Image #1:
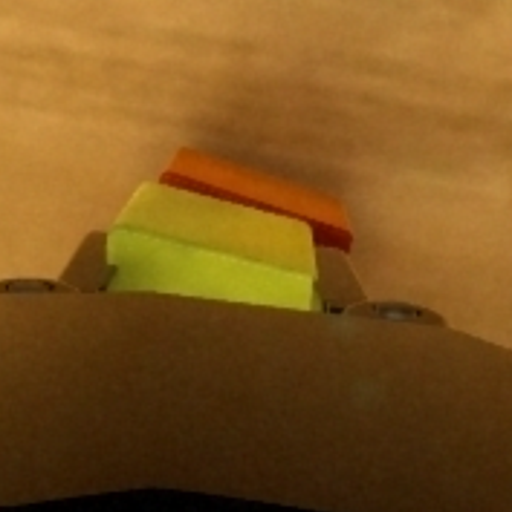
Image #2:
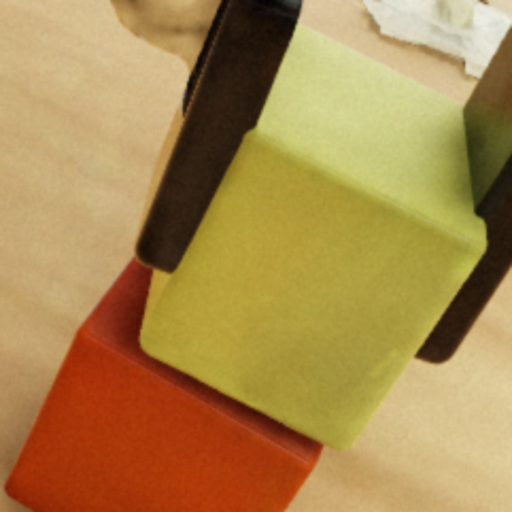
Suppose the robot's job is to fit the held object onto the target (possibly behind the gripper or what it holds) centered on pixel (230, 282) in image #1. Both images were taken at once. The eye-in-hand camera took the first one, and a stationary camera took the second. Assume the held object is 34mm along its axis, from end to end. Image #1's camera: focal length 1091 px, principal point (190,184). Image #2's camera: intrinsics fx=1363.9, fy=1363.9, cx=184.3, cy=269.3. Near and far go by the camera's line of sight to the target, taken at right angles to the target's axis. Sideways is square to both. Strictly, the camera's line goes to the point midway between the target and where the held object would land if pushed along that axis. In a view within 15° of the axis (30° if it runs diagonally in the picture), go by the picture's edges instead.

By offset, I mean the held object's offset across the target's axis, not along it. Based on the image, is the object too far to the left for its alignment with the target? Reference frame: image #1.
Yes

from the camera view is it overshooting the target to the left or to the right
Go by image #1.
to the left

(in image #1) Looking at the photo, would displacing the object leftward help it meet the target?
No
